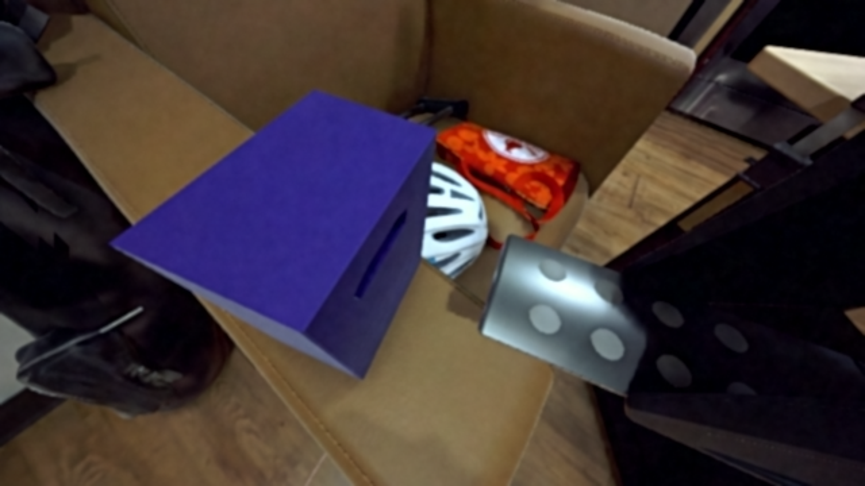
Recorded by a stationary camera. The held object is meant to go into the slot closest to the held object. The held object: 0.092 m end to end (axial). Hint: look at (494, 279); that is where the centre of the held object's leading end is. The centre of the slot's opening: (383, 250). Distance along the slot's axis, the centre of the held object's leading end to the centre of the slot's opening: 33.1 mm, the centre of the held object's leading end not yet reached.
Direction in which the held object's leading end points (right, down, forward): [-0.92, -0.36, 0.14]
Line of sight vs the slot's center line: 74°
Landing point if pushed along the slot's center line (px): (385, 236)
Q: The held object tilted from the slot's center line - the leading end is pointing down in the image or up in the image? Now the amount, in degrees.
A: 0°
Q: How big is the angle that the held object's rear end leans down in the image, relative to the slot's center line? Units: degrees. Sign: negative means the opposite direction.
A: 0
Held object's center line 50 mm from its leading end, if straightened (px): (682, 353)
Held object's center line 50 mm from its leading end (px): (684, 354)
